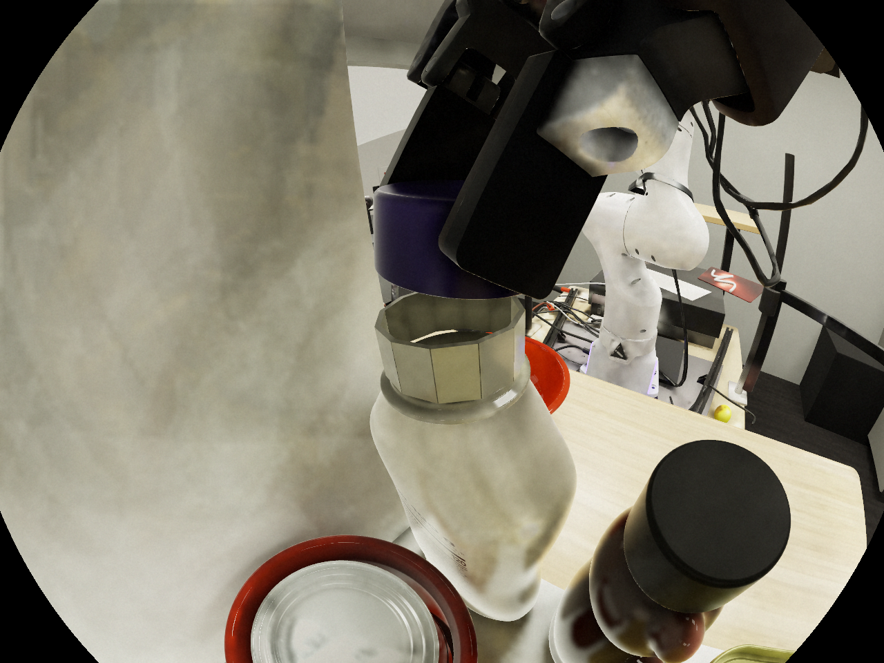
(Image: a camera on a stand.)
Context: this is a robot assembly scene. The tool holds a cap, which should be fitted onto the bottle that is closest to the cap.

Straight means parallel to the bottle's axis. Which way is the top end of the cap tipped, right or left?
It's tipped right.

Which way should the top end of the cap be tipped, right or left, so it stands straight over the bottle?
It should be tipped left.

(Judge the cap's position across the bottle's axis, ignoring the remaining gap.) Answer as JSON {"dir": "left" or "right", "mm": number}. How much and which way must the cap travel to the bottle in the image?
{"dir": "left", "mm": 4.5}

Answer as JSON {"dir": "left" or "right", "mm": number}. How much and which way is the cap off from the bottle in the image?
{"dir": "right", "mm": 4.5}

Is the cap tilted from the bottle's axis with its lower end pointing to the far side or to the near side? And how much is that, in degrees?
far side, 4 degrees

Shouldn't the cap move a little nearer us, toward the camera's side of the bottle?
Yes

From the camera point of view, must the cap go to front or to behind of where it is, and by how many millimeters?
To front, 3.0 mm

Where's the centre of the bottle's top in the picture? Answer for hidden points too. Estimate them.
[448, 309]

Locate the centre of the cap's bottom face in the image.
[462, 262]

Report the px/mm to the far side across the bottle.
1.7

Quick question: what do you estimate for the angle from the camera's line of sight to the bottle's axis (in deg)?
66 degrees

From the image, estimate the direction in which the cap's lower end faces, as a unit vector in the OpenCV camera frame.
[-0.02, 0.85, 0.53]

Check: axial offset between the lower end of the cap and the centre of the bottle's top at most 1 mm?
no

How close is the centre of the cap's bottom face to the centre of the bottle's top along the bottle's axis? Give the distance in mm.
10.6 mm

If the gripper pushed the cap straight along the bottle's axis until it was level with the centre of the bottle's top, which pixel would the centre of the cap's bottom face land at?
[466, 302]
